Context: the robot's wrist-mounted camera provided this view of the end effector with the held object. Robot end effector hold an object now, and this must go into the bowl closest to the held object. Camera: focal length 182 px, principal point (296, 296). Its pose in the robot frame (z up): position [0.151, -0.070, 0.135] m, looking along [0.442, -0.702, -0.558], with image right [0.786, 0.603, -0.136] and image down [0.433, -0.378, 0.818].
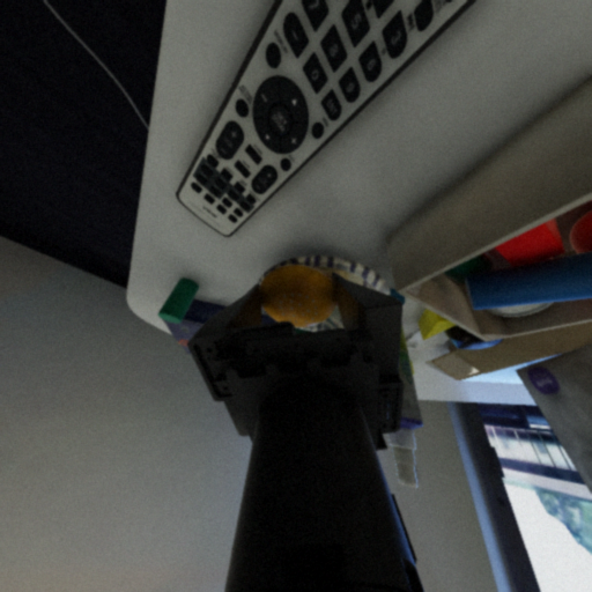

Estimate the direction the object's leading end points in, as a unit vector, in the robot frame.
[0.13, -0.23, -0.96]

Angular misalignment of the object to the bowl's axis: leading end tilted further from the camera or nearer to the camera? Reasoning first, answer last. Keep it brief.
If it were straight, the object would be seen about 56° from end-on
It's seen about 40° from end-on
Its back end leans 56 - 40 = 16° nearer to the camera, so its leading end points further from the camera
Answer: further

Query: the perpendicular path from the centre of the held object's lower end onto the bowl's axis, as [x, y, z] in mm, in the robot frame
[40.8, -14.2, 0.0]

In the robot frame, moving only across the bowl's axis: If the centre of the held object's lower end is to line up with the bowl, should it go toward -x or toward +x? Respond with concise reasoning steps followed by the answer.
Move to the right ≈ 23.8 mm, along [0.79, 0.61, 0.00]
Move further from the camera ≈ 36.1 mm, along [0.61, -0.79, 0.00]
x: 23.8 × 0.79 + 36.1 × 0.61 = 40.8 mm
Answer: +x

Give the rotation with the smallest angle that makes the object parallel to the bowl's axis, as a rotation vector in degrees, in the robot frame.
[13, 8, 0]

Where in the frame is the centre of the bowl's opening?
(318, 306)

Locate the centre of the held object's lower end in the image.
(297, 295)

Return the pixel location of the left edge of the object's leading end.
(261, 291)

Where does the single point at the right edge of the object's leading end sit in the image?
(334, 298)

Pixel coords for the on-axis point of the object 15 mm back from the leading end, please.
(296, 305)

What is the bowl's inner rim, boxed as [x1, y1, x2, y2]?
[262, 266, 381, 330]

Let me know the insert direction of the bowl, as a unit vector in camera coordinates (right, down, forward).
[0.14, -0.82, 0.56]

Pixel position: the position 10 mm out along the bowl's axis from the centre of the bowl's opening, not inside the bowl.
(318, 313)

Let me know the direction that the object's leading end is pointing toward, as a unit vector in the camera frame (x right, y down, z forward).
[0.10, -0.64, 0.76]

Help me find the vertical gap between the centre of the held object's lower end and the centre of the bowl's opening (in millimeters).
12.2

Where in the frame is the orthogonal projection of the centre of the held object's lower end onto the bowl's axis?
(318, 315)

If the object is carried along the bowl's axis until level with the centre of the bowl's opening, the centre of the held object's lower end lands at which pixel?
(299, 285)
